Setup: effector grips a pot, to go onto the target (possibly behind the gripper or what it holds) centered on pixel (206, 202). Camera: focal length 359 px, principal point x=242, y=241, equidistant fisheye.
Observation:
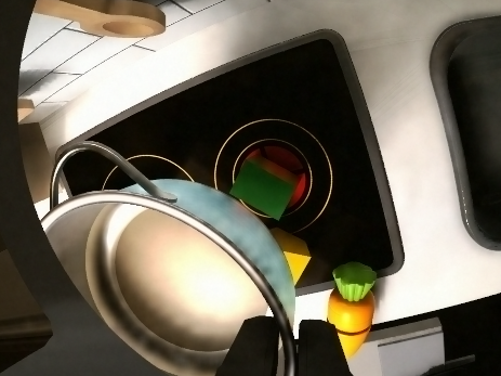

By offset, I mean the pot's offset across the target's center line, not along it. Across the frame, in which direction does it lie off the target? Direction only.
right

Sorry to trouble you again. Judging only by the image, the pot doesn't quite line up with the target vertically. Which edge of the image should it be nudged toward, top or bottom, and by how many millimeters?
Top, 10.6 mm

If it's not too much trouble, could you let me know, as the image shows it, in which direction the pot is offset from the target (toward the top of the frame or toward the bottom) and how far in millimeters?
Toward the bottom of the frame, 10.6 mm
